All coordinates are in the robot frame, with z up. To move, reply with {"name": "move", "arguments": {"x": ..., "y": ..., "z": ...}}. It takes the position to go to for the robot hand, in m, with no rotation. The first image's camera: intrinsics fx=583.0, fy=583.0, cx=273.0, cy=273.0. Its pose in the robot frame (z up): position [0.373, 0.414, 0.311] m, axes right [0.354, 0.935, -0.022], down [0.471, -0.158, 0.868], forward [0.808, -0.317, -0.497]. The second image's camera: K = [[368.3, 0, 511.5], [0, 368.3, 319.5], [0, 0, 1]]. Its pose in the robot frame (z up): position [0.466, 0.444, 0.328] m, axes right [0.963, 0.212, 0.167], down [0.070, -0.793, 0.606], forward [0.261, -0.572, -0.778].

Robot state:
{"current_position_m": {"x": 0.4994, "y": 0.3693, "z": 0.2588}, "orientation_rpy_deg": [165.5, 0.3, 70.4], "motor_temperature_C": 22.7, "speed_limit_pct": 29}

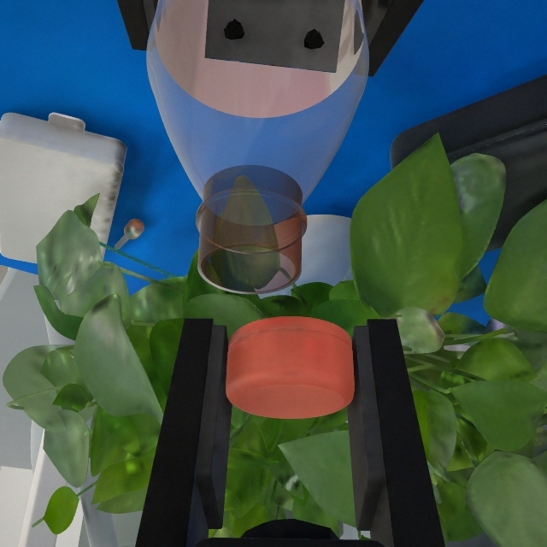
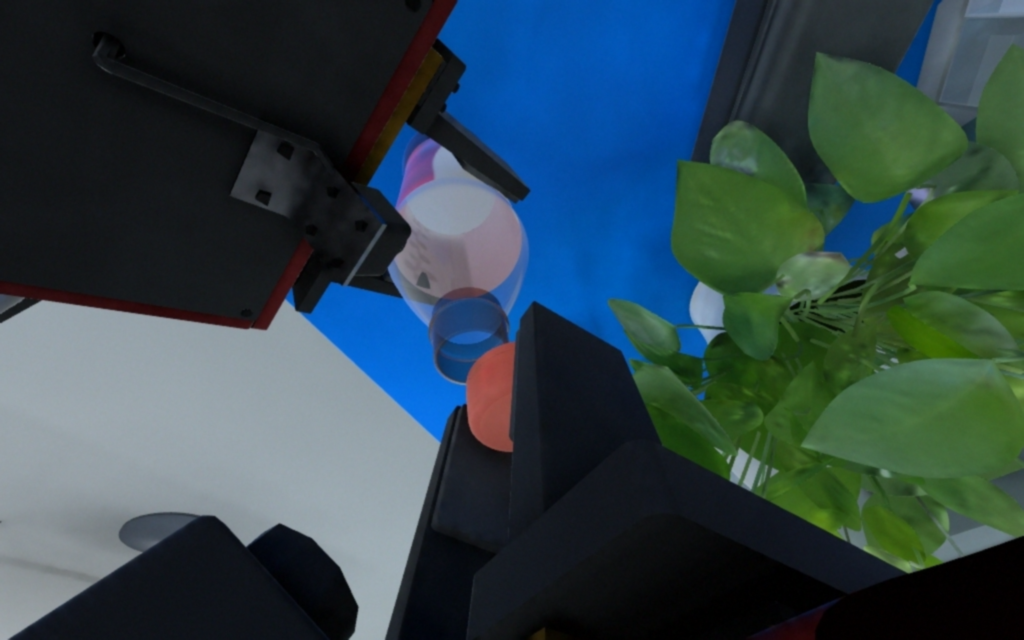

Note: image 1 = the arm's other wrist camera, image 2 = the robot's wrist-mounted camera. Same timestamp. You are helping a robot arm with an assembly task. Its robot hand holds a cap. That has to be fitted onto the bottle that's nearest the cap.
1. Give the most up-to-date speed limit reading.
29%
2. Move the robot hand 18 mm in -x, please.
{"name": "move", "arguments": {"x": 0.4814, "y": 0.3693, "z": 0.2588}}
